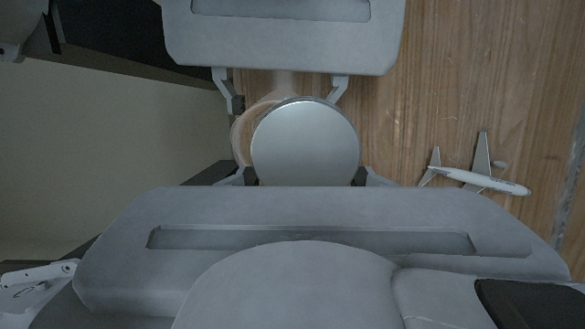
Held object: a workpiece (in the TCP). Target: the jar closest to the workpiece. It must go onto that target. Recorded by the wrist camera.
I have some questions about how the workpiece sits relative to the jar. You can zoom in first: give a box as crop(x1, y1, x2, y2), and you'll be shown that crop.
crop(220, 20, 450, 250)
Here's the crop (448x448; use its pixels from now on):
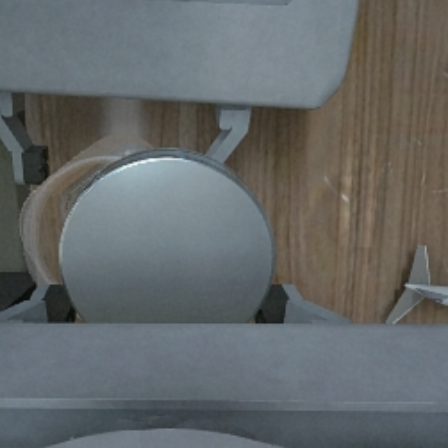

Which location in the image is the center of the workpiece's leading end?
[165, 253]

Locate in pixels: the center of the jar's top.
[105, 245]

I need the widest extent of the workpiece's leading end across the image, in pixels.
206 px

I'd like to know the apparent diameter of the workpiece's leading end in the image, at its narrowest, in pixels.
192 px

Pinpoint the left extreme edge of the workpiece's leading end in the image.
[64, 252]

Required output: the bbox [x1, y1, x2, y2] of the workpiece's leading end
[64, 148, 269, 341]

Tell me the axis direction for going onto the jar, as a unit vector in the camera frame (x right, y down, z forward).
[0.05, -0.24, 0.97]

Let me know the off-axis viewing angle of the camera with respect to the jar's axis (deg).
12 degrees

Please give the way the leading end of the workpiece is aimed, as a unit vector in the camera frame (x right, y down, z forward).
[0.05, -0.40, 0.92]

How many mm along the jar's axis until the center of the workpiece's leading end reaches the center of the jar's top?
Can't tell exactly when looking along the axis: roughly 1 to 23 mm. A look from the side would help.

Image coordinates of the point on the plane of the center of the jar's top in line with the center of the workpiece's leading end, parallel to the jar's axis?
[165, 246]

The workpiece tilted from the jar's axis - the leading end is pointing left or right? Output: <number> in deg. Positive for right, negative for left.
0

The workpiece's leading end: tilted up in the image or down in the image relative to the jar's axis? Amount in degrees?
Up, 9 degrees

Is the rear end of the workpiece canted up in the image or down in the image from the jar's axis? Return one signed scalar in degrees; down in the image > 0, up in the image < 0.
9
